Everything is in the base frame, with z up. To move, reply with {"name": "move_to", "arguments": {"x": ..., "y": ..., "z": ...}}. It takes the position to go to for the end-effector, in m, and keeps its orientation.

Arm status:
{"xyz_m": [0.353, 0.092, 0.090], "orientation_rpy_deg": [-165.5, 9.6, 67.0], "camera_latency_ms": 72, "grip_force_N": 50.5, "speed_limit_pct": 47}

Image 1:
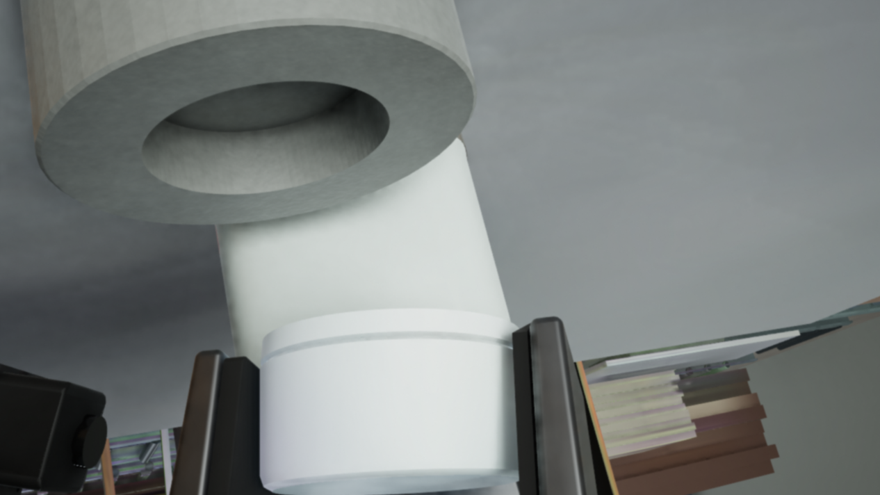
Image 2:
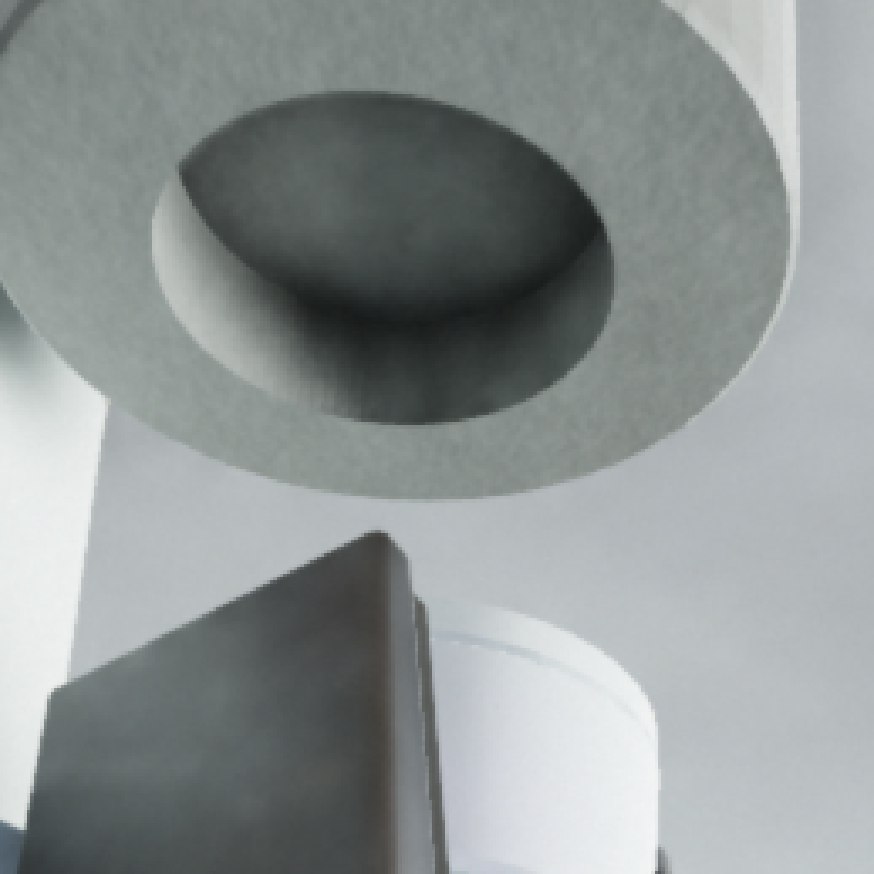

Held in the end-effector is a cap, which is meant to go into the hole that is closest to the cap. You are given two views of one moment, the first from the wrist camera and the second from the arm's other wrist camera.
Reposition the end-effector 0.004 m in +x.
{"name": "move_to", "arguments": {"x": 0.357, "y": 0.092, "z": 0.090}}
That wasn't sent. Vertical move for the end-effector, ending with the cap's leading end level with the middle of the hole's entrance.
{"name": "move_to", "arguments": {"x": 0.353, "y": 0.092, "z": 0.054}}
